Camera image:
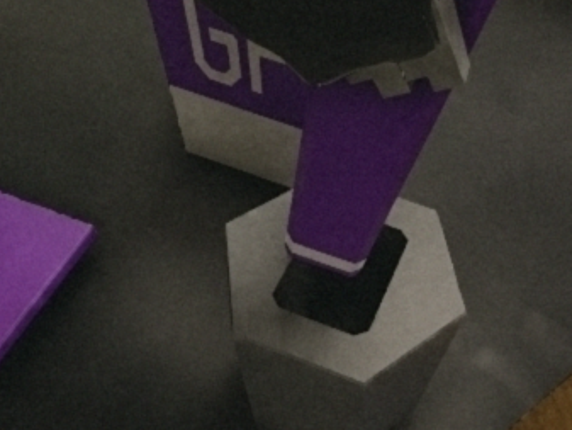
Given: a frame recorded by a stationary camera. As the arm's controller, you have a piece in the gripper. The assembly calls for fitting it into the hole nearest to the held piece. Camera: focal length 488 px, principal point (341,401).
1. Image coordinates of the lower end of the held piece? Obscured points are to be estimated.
(334,219)
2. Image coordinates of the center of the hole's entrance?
(342,266)
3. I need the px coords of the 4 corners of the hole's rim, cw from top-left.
(323,202), (411,233), (364,340), (267,302)
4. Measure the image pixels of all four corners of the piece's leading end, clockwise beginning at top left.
(313,158), (383,184), (355,283), (281,258)
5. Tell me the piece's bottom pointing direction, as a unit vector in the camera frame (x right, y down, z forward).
[-0.19, 0.19, 0.96]
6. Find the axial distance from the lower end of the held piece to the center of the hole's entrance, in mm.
5 mm
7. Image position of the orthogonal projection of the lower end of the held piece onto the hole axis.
(344,248)
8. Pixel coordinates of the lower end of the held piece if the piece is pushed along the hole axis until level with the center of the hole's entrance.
(332,238)
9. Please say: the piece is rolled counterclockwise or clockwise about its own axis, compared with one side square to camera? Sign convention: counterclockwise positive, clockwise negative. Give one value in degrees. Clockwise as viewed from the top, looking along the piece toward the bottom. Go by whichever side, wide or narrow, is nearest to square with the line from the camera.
0.8
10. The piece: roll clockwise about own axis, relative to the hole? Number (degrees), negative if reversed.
-8.2
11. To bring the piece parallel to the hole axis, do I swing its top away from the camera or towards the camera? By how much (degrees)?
away, 11.3°
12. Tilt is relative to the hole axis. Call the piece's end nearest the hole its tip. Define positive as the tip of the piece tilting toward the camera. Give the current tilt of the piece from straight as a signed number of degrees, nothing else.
-11.3
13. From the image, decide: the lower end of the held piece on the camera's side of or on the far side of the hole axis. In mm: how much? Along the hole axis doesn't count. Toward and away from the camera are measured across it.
far side, 6 mm
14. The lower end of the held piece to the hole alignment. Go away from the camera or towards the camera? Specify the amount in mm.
towards, 6 mm
